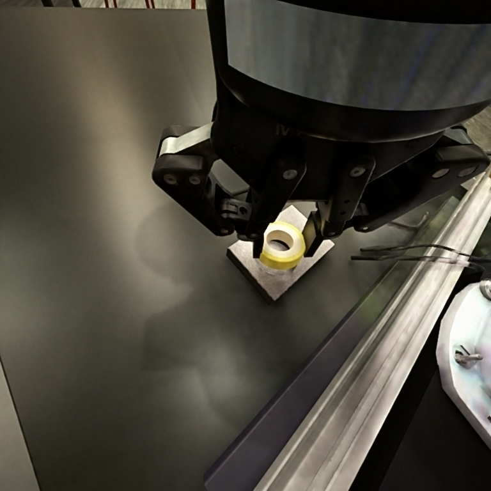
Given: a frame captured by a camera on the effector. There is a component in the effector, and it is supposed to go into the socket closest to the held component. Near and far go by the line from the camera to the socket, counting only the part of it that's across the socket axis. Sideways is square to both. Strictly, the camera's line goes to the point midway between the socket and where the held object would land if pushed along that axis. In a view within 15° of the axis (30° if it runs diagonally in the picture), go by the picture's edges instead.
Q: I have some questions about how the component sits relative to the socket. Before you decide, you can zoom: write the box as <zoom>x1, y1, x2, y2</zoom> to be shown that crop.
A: <zoom>210, 200, 320, 310</zoom>
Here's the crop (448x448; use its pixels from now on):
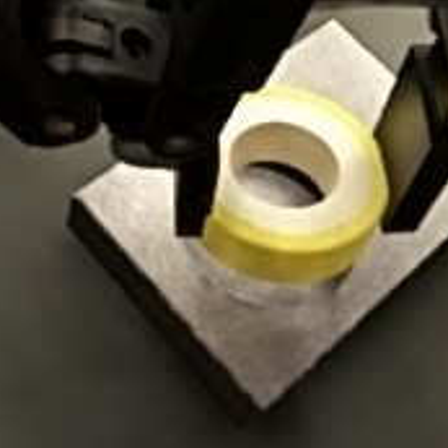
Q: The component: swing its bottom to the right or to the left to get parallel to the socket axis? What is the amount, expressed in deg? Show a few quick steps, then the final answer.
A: Bottom at (274, 201)
10 mm back along its center line: (282, 176)
If it were straight, that would be at (289, 179)
The difference has a component of 7.1 px to the left
At about 4.86 px/mm, that's 7.1 / 4.86 = 1.5 mm
Its top leans asin(1.5 / 10) = 9° that way, so its bottom points to the right
Answer: 9 degrees left
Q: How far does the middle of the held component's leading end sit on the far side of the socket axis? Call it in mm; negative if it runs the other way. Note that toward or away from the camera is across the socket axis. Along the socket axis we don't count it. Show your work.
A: Bottom at (274, 201), socket at (266, 222)
Gap along the axis ≈ 16.0 mm
Pushed straight in, it lands at (254, 232)
Its miss has a component of 15.0 px nearer to the camera
Scale that way ≈ 3.64 px/mm
Offset = 15.0 / 3.64 = 4.1 mm
Answer: -4.1
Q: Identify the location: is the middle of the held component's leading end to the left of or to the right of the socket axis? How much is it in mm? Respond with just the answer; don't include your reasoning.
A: 1.0 mm left
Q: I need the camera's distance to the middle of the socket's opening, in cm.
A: 19.5 cm
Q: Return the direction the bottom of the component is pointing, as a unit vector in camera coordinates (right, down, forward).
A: [-0.02, 0.53, 0.85]
